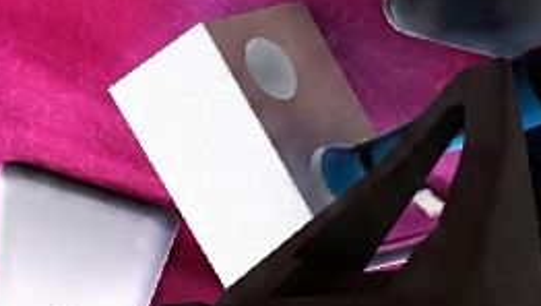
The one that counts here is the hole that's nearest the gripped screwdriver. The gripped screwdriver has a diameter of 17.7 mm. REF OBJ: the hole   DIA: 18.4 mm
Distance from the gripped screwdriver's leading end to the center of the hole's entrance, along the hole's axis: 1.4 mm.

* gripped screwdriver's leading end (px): (341, 175)
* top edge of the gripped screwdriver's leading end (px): (328, 146)
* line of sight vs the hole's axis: 54.2°

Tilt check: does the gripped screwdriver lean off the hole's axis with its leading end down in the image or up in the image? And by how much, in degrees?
up, 1.2°
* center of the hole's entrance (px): (334, 178)
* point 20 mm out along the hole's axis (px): (391, 151)
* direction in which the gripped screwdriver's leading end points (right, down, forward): [-0.79, 0.37, 0.49]
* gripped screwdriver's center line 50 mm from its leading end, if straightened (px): (495, 100)
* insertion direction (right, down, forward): [-0.79, 0.40, 0.47]
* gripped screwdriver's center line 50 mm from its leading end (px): (495, 105)
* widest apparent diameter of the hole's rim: 67 px
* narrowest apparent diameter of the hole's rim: 40 px
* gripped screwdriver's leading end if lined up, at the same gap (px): (338, 176)
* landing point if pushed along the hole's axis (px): (337, 177)
